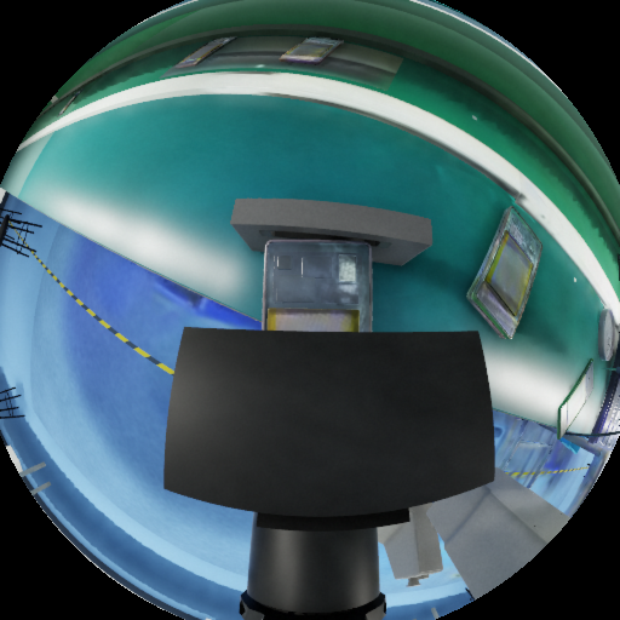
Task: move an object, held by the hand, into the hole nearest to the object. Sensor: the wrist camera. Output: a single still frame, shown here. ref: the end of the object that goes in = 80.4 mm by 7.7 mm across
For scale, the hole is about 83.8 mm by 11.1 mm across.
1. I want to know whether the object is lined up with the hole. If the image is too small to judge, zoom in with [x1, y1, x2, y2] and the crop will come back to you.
[200, 150, 420, 370]
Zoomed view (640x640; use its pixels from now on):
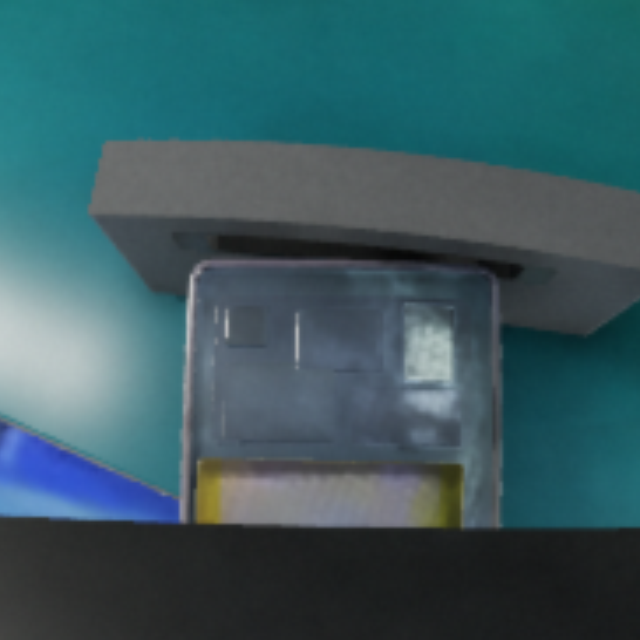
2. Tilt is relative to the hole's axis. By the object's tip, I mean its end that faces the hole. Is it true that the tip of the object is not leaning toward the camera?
No
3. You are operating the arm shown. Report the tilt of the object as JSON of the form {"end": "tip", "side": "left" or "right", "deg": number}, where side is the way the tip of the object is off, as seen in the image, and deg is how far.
{"end": "tip", "side": "left", "deg": 4.1}
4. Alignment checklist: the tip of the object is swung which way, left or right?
left
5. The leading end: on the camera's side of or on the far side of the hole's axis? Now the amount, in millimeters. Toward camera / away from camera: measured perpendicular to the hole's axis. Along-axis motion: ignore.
Unclear from this view: probably between 4.0 mm to the camera's side and 7.0 mm to the far side. A closer look or another angle would help.
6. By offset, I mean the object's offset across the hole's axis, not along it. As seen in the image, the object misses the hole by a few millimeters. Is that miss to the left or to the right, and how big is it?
To the left, 5.0 mm
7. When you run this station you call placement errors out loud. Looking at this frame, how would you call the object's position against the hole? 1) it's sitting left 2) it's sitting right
1
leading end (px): [345, 262]
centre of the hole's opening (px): [365, 254]
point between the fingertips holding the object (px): [339, 574]
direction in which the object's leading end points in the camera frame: [0.02, -1.00, 0.03]
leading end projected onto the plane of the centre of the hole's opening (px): [346, 252]
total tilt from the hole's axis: 4.6 degrees
